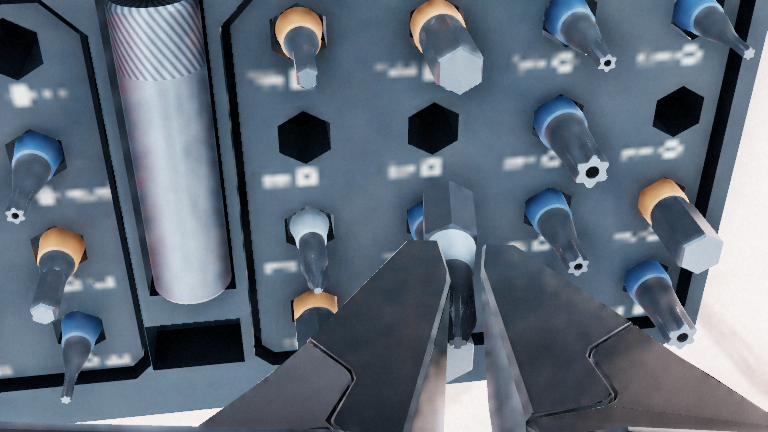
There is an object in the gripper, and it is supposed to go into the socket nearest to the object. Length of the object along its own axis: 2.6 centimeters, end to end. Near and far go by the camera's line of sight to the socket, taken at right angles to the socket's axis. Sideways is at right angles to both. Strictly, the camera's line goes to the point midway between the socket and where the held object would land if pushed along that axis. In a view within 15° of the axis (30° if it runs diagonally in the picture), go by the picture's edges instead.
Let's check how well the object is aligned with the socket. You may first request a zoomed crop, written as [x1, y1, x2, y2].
[290, 30, 630, 370]
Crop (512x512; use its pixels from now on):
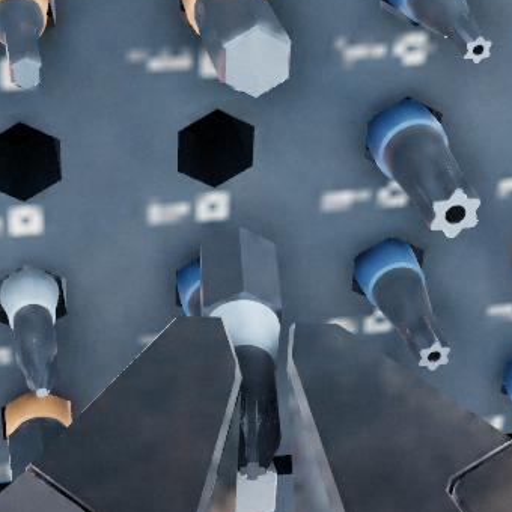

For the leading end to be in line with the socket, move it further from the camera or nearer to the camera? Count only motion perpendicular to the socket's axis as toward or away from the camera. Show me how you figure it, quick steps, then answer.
Leading end at (236, 255), socket at (216, 148)
Gap along the axis ≈ 11.4 mm
Pushed straight in, it lands at (212, 192)
Its miss has a component of 38.9 px further from the camera
Scale that way ≈ 9.24 px/mm
Offset = 38.9 / 9.24 = 4.2 mm
So: nearer

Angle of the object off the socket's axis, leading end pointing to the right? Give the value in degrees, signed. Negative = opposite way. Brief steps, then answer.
Leading end at (236, 255)
20 mm back along its center line: (248, 416)
If it were straight, that would be at (290, 396)
The difference has a component of 46.4 px to the left
At about 13.3 px/mm, that's 46.4 / 13.3 = 3.5 mm
Its back end leans asin(3.5 / 20) = 10° that way, so its leading end points to the right
So: 10

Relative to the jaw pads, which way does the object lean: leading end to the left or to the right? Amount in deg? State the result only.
left, 1 deg

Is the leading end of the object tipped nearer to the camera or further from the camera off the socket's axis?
nearer

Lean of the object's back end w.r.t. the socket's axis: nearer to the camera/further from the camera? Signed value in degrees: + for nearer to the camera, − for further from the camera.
-2

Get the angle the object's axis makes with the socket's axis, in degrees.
10 deg
